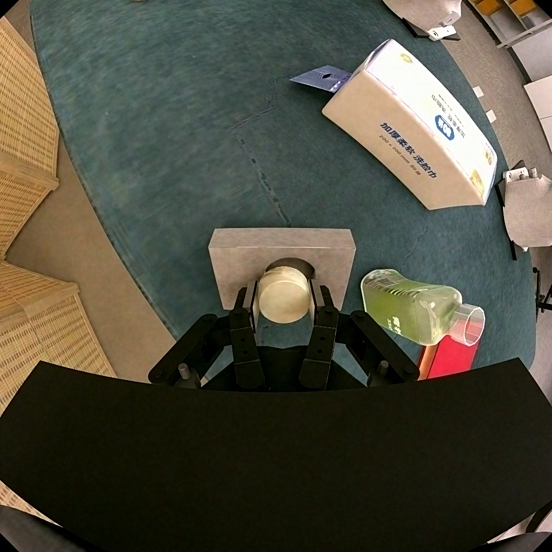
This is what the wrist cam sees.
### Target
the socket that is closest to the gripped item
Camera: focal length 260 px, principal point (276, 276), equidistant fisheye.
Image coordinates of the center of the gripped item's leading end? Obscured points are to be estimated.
(283, 288)
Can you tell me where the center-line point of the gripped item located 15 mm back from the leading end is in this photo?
(284, 299)
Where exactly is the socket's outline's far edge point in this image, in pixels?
(289, 295)
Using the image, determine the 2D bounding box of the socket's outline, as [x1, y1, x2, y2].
[263, 257, 316, 295]
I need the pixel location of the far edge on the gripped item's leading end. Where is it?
(283, 309)
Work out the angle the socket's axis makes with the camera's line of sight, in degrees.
44
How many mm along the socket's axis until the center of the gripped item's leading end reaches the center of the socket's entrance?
12.1 mm
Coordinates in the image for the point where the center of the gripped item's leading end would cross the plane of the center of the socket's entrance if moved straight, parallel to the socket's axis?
(283, 277)
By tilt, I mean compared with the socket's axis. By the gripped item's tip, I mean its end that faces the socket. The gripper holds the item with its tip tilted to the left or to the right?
The tip is tilted to the left.
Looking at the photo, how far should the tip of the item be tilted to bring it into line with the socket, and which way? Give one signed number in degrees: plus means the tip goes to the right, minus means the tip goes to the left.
3°
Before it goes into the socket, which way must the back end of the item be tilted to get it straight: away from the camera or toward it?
The back end must be tilted 15° away from the camera.
